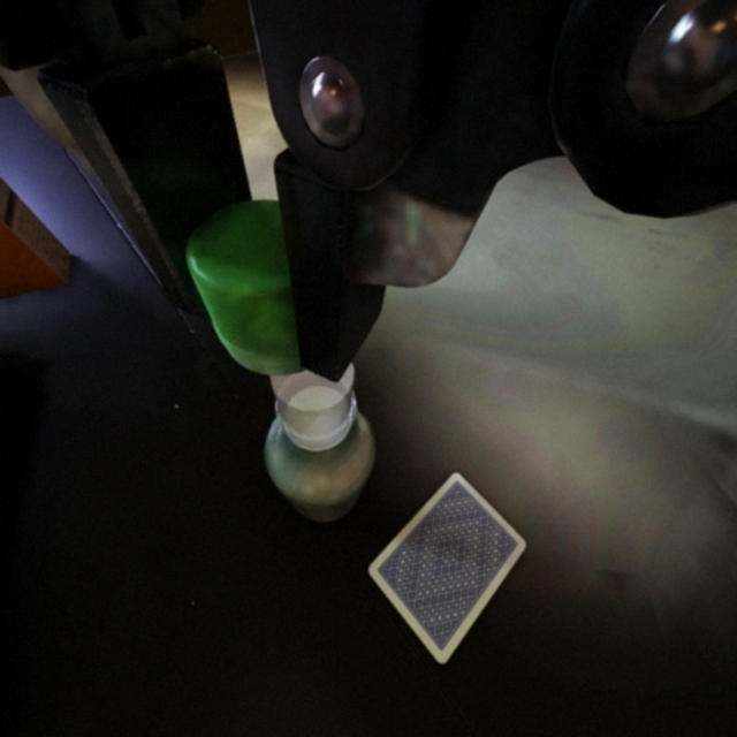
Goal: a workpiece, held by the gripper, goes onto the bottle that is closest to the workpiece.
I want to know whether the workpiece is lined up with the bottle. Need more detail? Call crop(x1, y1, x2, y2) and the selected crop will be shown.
crop(90, 200, 370, 480)
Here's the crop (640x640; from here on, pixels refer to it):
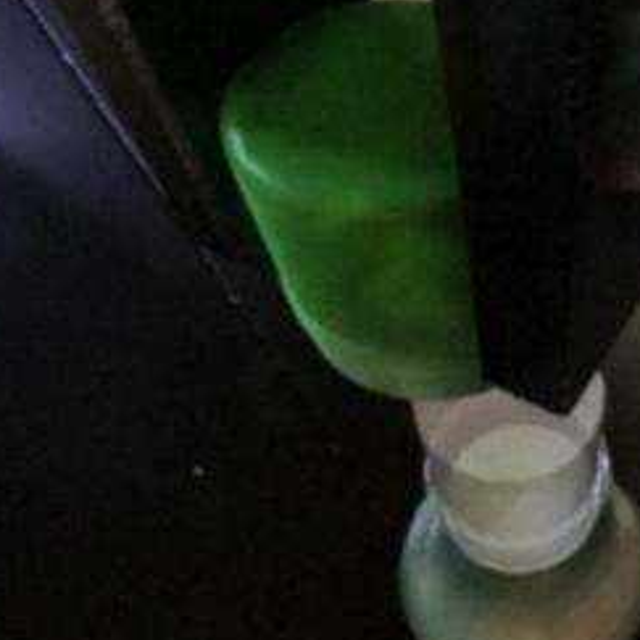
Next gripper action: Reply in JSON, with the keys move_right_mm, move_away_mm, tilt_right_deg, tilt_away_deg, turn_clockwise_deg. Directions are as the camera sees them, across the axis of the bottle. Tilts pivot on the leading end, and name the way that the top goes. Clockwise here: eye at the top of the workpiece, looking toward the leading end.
{"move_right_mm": 5.0, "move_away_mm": -5.5, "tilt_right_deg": 0, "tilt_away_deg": -3, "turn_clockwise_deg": 0}
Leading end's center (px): (442, 291)
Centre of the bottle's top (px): (510, 393)
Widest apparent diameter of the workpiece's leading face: 265 px
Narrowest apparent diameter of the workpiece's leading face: 202 px
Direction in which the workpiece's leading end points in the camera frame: [-0.09, 0.53, 0.84]
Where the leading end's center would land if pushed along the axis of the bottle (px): (457, 357)
